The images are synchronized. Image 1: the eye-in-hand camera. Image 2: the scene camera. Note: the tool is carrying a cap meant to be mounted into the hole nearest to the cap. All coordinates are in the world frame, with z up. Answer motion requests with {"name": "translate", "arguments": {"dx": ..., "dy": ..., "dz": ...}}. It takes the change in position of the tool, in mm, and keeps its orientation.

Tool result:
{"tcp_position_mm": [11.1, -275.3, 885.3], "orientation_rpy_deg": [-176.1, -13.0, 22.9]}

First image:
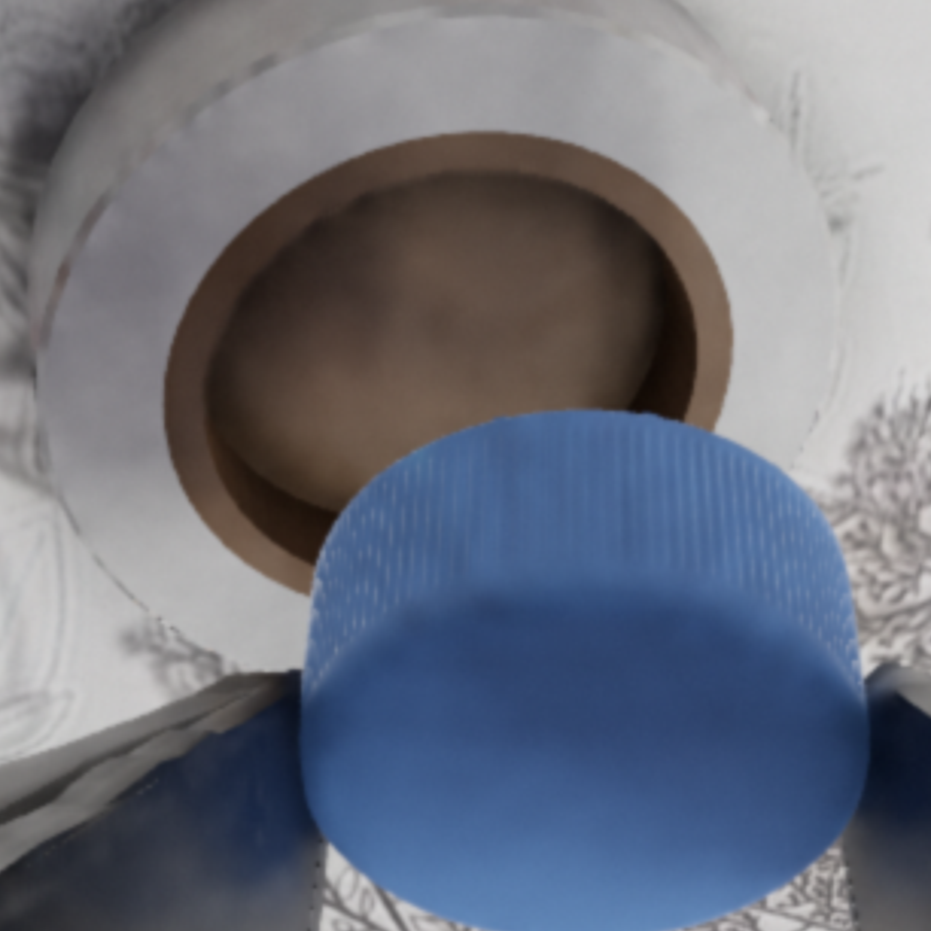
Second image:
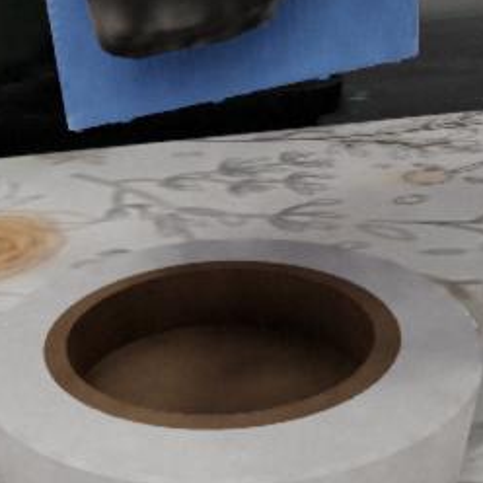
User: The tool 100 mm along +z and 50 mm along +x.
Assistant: {"name": "translate", "arguments": {"dx": 50.0, "dy": 0.0, "dz": 100.0}}
